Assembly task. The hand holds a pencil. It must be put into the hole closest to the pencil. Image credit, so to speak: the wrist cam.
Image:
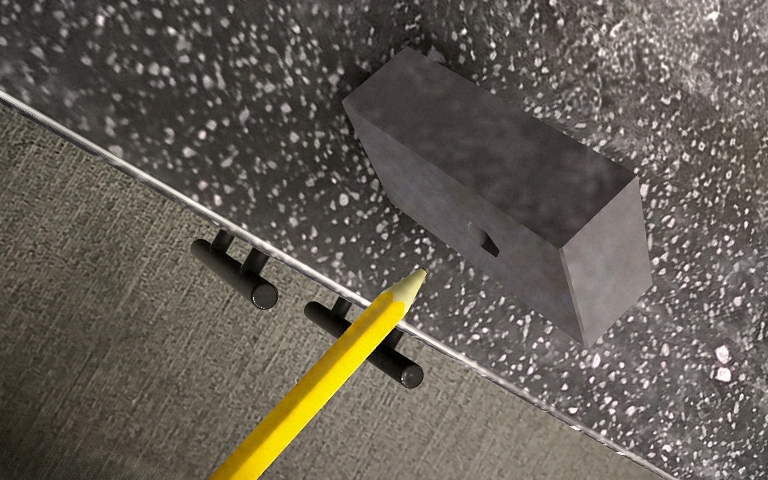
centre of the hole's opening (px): (483, 239)
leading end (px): (424, 270)
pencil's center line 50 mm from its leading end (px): (267, 441)
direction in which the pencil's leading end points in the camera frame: [0.64, -0.67, 0.37]
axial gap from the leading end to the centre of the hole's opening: 14.8 mm
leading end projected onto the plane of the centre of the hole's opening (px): (471, 226)
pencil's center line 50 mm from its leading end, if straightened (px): (252, 428)
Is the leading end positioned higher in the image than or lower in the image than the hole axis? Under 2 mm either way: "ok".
higher
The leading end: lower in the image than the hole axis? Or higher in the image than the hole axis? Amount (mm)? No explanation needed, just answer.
higher, 3.9 mm
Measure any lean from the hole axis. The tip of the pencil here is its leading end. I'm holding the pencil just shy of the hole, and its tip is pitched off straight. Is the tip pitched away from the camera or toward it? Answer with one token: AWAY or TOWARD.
AWAY
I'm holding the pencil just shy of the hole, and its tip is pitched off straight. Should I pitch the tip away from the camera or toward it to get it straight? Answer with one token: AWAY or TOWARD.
TOWARD
